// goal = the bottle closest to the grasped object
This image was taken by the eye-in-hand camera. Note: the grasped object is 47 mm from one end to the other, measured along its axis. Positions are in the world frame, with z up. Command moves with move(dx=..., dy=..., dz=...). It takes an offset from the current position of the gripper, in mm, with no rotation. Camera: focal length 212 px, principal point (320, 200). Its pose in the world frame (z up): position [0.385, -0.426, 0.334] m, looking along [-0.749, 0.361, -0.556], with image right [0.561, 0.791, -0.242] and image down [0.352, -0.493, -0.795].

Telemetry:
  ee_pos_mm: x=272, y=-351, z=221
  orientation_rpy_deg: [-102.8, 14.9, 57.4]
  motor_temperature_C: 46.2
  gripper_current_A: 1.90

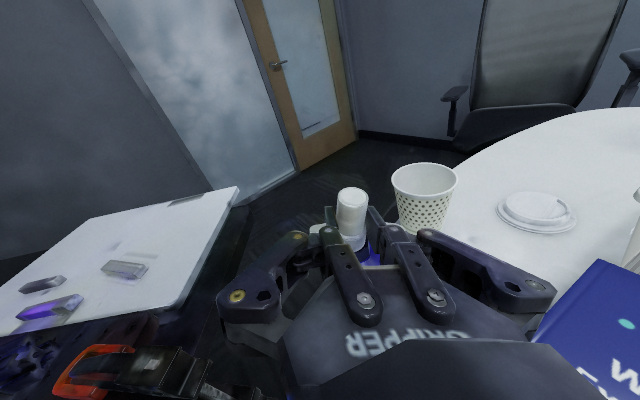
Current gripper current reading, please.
1.90 A

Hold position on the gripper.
move(dx=0, dy=0, dz=0)

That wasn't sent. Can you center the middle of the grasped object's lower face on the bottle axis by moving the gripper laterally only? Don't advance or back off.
move(dx=4, dy=4, dz=0)
